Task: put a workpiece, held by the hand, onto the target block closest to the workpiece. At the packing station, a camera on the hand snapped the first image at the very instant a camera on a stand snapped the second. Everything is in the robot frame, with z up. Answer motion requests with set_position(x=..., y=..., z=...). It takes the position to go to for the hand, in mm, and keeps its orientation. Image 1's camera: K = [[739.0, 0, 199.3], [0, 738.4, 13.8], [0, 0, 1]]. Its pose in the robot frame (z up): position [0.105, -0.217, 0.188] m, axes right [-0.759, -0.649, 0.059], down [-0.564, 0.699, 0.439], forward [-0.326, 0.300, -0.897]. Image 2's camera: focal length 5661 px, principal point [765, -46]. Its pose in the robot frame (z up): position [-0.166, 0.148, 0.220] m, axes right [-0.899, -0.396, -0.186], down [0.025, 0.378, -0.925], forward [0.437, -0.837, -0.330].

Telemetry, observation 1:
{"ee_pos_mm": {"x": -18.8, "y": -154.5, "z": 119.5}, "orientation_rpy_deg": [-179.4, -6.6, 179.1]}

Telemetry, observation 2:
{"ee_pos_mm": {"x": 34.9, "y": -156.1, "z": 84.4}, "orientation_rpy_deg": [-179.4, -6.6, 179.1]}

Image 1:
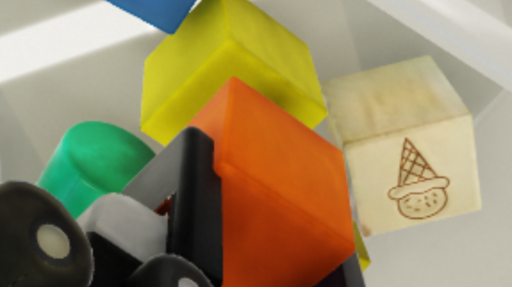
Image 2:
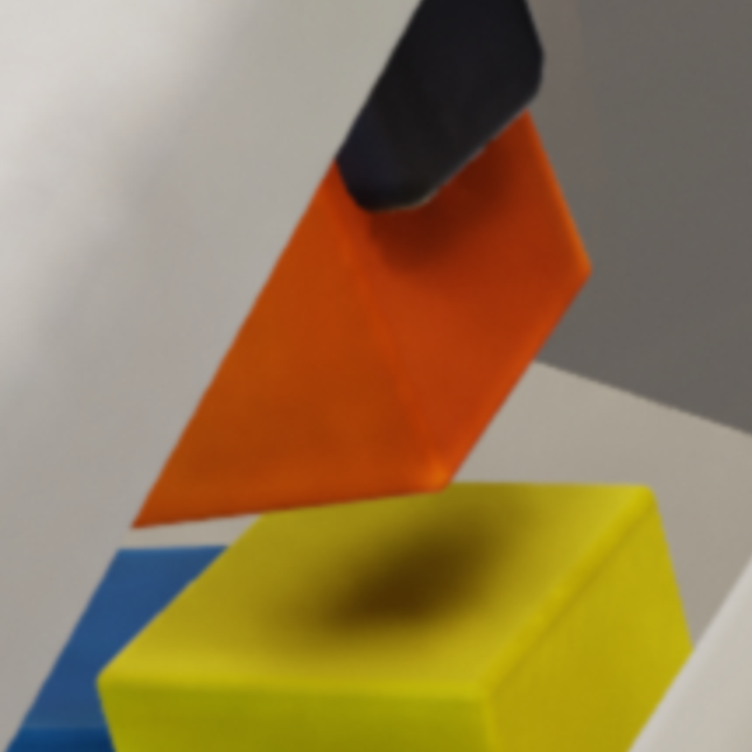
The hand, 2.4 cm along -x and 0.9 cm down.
set_position(x=10.9, y=-156.1, z=75.4)
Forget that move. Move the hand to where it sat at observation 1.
set_position(x=-18.8, y=-154.5, z=119.5)
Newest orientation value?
[-179.4, -6.6, 179.1]
